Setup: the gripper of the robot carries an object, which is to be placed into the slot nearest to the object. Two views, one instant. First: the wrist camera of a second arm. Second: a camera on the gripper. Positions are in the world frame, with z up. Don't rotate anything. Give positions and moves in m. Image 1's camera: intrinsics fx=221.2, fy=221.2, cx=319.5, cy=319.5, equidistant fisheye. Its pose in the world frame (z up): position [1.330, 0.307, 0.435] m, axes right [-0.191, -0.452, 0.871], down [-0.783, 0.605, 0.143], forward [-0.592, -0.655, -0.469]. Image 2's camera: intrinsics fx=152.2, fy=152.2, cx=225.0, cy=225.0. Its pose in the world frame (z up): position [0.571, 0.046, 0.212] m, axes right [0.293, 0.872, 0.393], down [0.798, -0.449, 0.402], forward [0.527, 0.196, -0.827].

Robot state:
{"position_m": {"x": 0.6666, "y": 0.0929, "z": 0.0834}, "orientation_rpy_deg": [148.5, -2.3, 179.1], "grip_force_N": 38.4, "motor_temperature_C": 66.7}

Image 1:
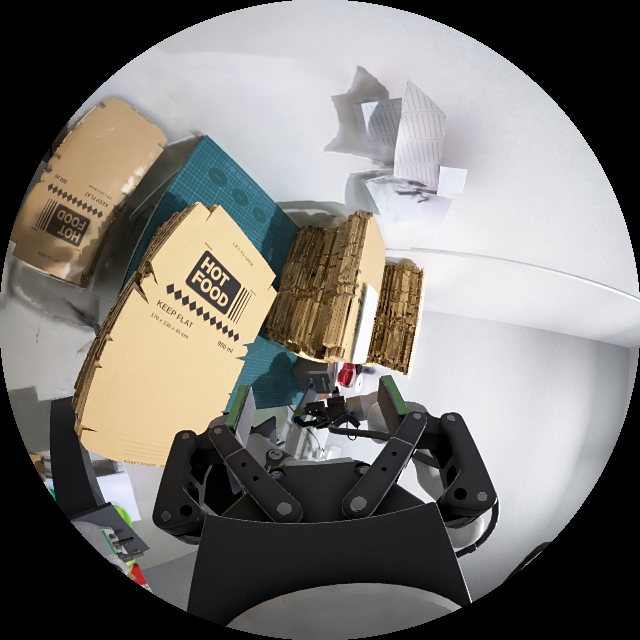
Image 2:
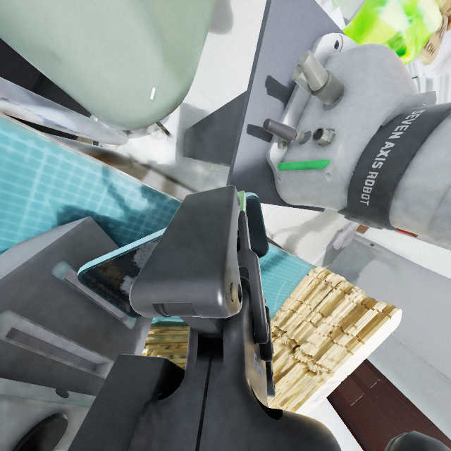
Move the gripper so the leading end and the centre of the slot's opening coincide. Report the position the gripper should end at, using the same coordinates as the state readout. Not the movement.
{"x": 0.6696, "y": 0.0840, "z": 0.0777}

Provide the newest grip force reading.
38.4 N

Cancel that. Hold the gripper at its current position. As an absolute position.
{"x": 0.6666, "y": 0.0929, "z": 0.0834}
